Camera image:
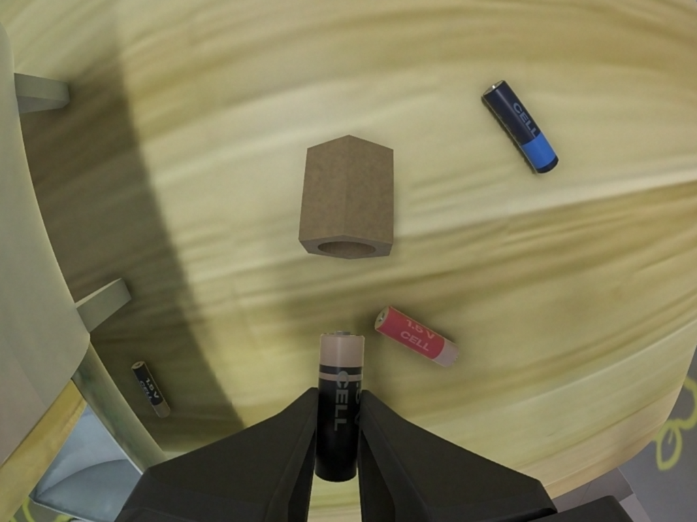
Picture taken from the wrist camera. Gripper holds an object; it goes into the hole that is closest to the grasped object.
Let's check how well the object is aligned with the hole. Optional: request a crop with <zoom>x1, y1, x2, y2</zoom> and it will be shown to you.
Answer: <zoom>190, 180, 500, 490</zoom>
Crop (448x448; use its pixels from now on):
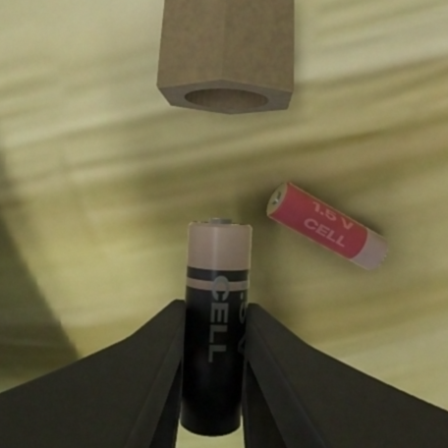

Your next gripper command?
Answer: It's lined up and straight, so slide it straight in.
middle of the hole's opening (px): [226, 99]
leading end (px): [220, 218]
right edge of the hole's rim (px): [268, 101]
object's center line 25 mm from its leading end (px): [215, 326]
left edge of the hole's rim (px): [184, 97]
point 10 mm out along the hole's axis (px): [224, 141]
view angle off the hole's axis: 76°
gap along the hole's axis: 27.6 mm
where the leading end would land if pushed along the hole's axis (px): [226, 99]
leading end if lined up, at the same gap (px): [220, 218]
